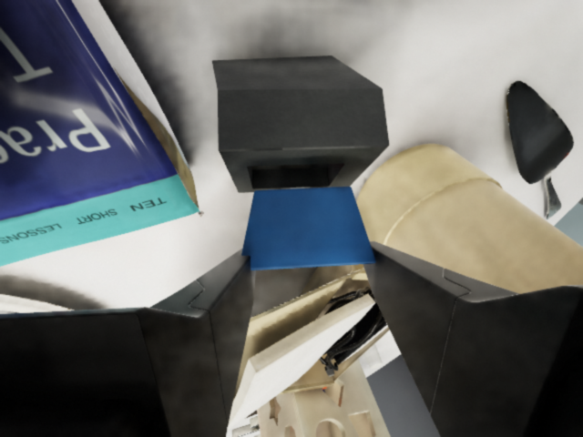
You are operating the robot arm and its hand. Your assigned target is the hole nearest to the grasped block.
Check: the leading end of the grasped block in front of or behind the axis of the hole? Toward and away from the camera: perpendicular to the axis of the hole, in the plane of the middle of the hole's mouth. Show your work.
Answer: Leading end at (300, 197), hole at (293, 177)
Gap along the axis ≈ 13.9 mm
Pushed straight in, it lands at (298, 166)
Its miss has a component of 10.6 px toward the viewer
Scale that way ≈ 0.72 px/mm
Offset = 10.6 / 0.72 = 14.7 mm
=> in front
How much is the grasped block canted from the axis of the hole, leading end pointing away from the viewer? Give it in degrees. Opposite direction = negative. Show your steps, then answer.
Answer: If it were straight, the grasped block would be seen about 76° from end-on
It's seen about 78° from end-on
Its tail end leans 78 - 76 = 2° away from the viewer, so its leading end points toward the viewer
=> -2
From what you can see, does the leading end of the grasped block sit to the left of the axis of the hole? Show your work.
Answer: Leading end at (300, 197), hole at (293, 177)
Gap along the axis ≈ 13.9 mm
Pushed straight in, it lands at (298, 166)
Its miss has a component of 5.2 px to the right
Scale that way ≈ 2.17 px/mm
Offset = 5.2 / 2.17 = 2.4 mm
=> no
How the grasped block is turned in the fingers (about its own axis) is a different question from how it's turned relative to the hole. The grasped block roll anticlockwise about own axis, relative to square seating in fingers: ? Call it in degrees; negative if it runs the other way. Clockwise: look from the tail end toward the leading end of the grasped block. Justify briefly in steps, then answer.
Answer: Across its leading end, its midline runs from (257, 199) to (342, 195)
Square in the fingers, that would run from (257, 199) to (342, 195)
So it's rolled about 0°
=> 0
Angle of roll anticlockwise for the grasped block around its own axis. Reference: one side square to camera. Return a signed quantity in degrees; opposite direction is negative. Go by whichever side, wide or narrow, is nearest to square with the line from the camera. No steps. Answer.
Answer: -5
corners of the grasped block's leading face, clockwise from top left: (253, 189), (352, 185), (335, 203), (260, 206)
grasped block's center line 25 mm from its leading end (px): (303, 256)
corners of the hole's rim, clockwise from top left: (246, 166), (345, 163), (329, 186), (252, 189)
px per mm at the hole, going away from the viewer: 0.6
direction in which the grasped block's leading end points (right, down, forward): [-0.05, -0.99, 0.14]
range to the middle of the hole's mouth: 13.4 cm
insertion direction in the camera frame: [-0.06, -0.98, 0.17]
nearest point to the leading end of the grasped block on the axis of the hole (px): (295, 205)
